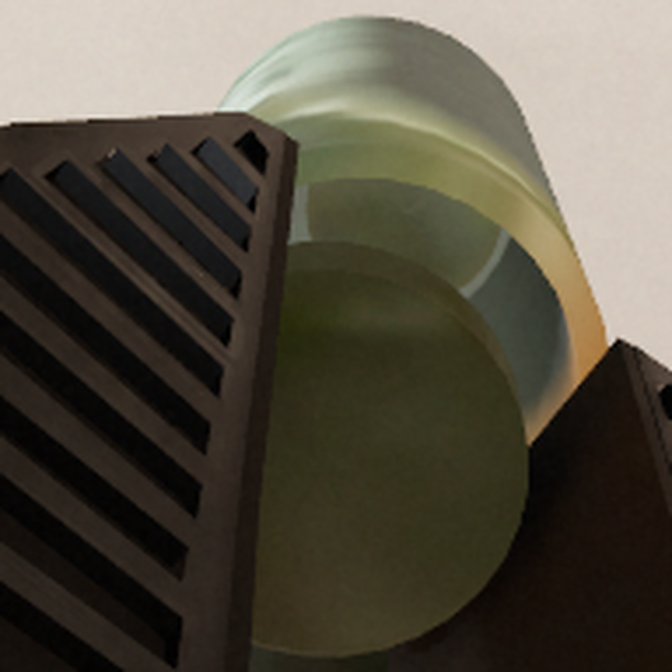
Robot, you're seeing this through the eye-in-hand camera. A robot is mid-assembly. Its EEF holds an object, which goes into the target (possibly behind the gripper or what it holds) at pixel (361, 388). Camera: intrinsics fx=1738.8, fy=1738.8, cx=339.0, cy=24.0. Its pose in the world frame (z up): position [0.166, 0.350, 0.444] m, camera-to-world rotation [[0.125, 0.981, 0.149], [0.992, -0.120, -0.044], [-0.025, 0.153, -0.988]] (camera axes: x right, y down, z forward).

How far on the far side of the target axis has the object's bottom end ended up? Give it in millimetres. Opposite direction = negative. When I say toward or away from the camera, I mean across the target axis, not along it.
-3.3
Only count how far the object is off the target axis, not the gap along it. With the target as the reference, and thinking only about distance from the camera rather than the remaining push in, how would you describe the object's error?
Closer to the camera than the target
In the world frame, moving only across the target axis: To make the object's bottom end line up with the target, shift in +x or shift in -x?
+x
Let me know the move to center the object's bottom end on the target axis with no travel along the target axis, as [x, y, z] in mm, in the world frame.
[3.6, 1.7, 0.0]
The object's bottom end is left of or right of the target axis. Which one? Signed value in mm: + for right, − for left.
-2.4
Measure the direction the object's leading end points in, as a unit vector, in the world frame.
[-0.03, 0.01, -1.00]
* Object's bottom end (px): (326, 426)
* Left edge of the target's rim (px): (144, 375)
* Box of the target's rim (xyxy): [144, 178, 575, 591]
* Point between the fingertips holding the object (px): (345, 400)
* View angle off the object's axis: 24°
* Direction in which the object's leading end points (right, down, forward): [0.03, -0.18, 0.98]
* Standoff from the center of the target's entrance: 16.0 mm
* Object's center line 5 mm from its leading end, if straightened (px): (323, 456)
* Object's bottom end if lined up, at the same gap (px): (358, 475)
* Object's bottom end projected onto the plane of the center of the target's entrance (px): (333, 345)
